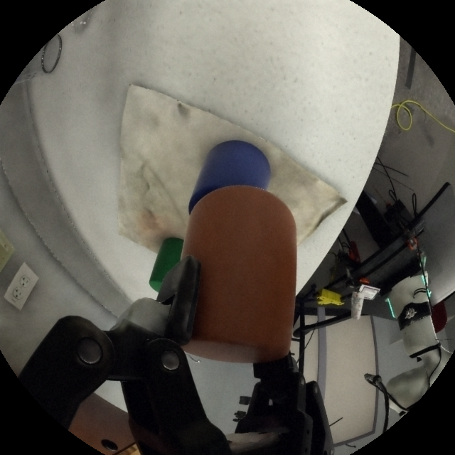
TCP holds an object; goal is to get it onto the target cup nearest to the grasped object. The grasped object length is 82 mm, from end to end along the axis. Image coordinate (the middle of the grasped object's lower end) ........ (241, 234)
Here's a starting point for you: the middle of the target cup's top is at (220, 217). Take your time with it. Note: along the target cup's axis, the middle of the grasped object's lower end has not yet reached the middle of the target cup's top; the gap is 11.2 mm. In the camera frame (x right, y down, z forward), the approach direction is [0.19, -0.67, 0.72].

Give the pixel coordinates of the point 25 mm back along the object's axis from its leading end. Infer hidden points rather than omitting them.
(239, 260)

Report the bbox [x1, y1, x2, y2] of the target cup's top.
[188, 188, 254, 241]

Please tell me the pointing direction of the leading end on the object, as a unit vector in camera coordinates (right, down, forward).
[0.12, -0.62, 0.77]

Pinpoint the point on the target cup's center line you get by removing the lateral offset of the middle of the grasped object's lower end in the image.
(216, 227)

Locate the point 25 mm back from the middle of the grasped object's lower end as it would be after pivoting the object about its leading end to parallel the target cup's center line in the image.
(236, 262)

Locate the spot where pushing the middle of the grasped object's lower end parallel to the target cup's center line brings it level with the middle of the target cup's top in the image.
(243, 224)

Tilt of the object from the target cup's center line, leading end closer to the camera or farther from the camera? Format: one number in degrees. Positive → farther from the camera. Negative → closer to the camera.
4

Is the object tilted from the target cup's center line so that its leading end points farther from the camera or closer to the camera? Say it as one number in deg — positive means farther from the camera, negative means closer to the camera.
4

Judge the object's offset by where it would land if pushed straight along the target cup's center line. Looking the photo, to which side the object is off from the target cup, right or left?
Right

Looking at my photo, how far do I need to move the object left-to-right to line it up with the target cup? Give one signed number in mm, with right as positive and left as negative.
-18.3 mm

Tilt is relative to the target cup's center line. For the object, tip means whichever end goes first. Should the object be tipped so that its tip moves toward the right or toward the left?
Its tip should move toward the right.

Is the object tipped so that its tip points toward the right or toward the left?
Its tip points toward the left.
